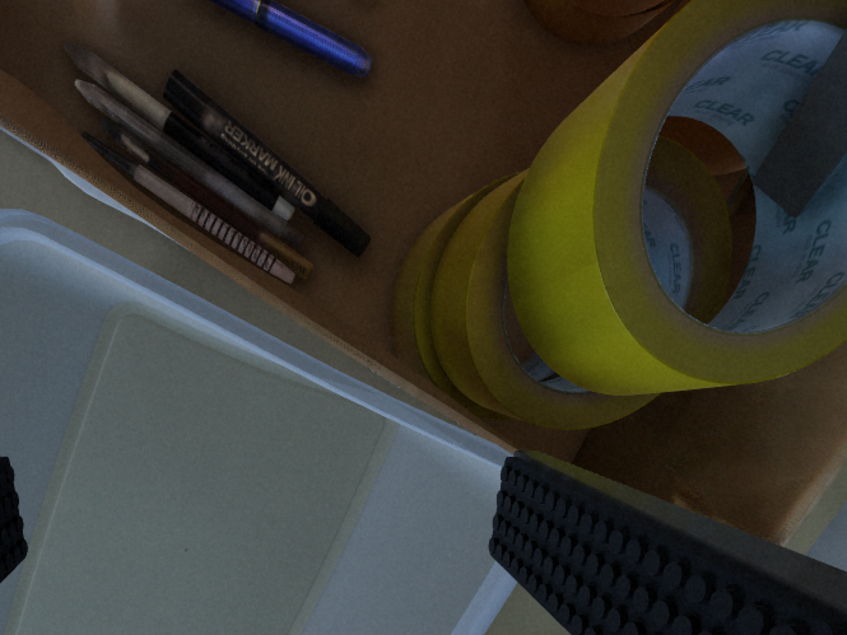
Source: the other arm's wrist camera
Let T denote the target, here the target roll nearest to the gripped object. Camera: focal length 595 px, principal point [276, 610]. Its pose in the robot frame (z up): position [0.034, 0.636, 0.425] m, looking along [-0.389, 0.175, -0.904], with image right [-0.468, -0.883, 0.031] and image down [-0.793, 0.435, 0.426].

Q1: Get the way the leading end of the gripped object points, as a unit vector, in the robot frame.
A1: [-0.11, 0.11, -0.99]
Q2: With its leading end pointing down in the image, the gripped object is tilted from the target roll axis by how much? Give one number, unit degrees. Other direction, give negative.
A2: 8
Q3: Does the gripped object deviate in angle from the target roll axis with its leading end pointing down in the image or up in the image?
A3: down
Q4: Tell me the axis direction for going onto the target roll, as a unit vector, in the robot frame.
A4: [0.00, 0.00, -1.00]
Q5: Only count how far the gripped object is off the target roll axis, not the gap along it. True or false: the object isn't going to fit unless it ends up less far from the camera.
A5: True
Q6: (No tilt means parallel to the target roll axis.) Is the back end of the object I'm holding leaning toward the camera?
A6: No.
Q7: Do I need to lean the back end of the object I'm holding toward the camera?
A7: Yes.
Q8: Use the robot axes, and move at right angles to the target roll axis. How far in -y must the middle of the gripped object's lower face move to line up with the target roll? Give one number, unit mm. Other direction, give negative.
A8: -13.5
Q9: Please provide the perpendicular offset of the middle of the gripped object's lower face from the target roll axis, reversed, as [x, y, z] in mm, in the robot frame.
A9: [-12.0, 13.5, 0.0]
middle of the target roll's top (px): [597, 294]
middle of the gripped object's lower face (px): [644, 245]
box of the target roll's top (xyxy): [465, 130, 733, 429]
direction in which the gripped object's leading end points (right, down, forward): [-0.08, -0.28, 0.96]
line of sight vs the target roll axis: 27°
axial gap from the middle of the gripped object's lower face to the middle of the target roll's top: 18.5 mm
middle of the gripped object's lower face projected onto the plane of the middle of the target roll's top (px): [620, 250]
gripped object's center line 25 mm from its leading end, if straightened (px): [684, 236]
